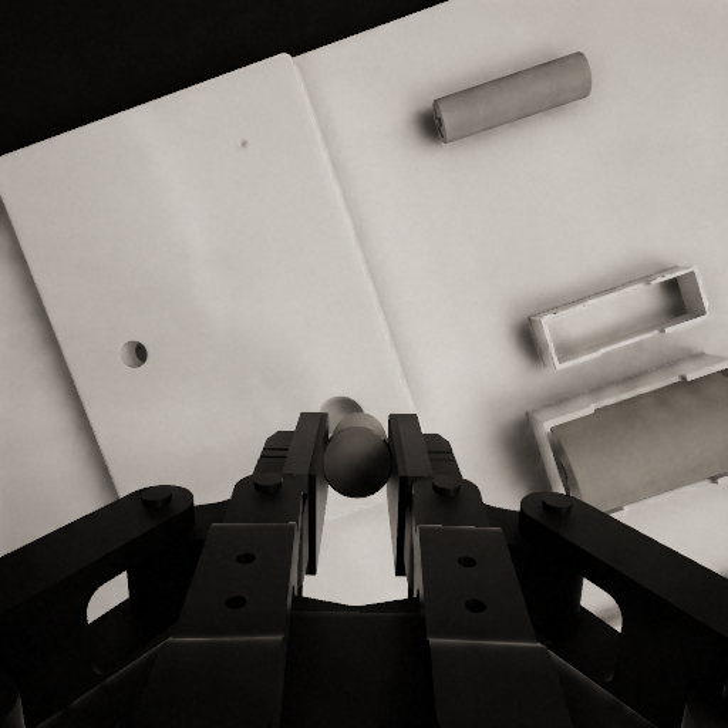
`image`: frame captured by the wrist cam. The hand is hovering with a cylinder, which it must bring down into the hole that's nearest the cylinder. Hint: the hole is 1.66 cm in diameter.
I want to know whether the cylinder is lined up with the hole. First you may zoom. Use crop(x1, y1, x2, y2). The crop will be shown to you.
crop(280, 380, 440, 540)
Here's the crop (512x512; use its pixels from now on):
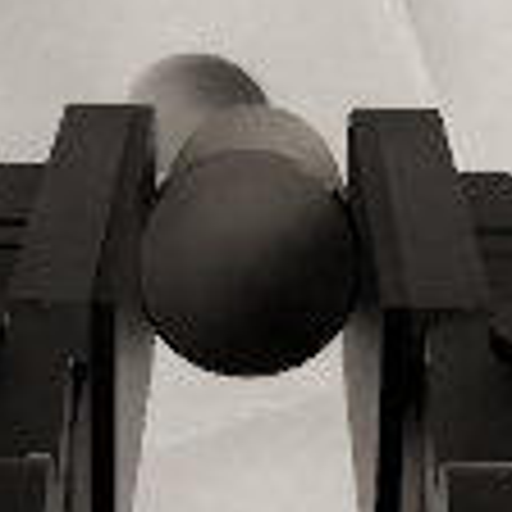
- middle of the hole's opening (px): (193, 132)
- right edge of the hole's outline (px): (274, 132)
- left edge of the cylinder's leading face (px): (169, 190)
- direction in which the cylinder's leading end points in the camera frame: [0.00, 0.01, 1.00]
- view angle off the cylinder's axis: 6°
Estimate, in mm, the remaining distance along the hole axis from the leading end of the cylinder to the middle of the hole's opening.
Hard to tell when looking along the axis: roughly 13 to 36 mm. A side view would settle it.
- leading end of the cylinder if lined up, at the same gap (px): (180, 185)
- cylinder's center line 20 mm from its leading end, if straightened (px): (251, 242)
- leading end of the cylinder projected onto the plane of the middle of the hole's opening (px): (259, 136)
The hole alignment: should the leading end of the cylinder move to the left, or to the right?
left
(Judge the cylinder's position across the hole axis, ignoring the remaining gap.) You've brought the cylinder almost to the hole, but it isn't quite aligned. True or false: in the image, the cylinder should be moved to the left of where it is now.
True
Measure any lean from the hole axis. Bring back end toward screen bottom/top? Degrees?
Toward screen bottom, 7°
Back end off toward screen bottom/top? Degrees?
Toward screen top, 7°
